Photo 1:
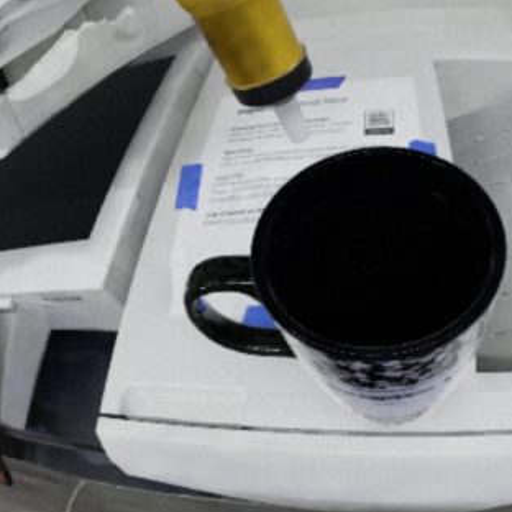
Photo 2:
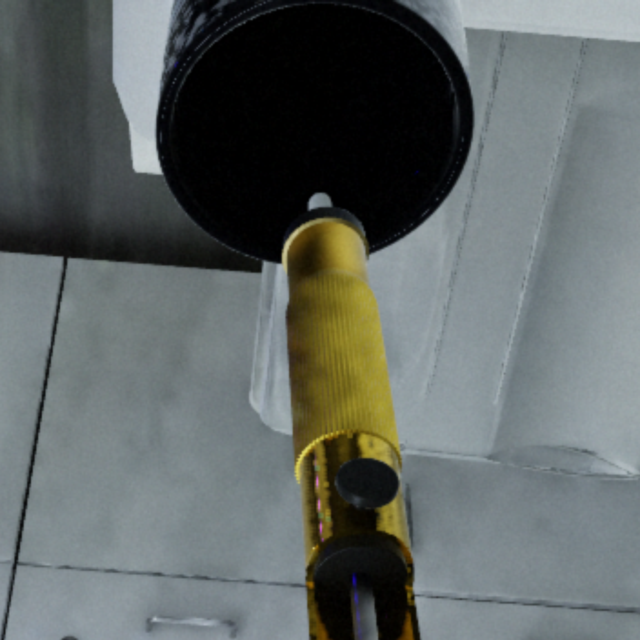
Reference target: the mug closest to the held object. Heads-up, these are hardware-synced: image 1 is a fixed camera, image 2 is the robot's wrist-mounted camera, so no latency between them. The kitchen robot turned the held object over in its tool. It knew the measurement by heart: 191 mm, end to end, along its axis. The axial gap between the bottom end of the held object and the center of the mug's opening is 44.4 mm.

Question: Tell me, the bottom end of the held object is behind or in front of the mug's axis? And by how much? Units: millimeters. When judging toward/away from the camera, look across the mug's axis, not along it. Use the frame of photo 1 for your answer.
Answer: 3 mm behind
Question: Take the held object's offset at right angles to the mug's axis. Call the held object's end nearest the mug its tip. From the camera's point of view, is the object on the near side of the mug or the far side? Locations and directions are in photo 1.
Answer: The far side.
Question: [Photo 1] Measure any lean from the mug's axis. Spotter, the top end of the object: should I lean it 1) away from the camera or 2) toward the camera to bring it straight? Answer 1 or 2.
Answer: 2
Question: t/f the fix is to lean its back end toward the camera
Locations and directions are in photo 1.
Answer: true
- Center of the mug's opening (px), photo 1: (376, 234)
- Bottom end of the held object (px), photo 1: (301, 137)
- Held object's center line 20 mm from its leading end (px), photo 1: (271, 75)
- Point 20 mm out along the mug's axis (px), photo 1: (370, 194)
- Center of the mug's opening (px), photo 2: (311, 145)
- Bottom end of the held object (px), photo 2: (319, 202)
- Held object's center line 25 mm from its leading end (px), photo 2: (325, 259)
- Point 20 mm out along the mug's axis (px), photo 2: (311, 191)
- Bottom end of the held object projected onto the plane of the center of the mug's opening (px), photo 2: (320, 94)
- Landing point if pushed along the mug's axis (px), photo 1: (329, 236)
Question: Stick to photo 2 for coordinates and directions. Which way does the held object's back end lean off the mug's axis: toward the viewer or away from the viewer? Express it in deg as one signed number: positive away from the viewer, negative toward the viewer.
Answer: -7.5
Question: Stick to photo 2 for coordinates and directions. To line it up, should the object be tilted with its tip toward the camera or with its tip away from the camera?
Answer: Tilt it 7.5° with its tip toward the camera.
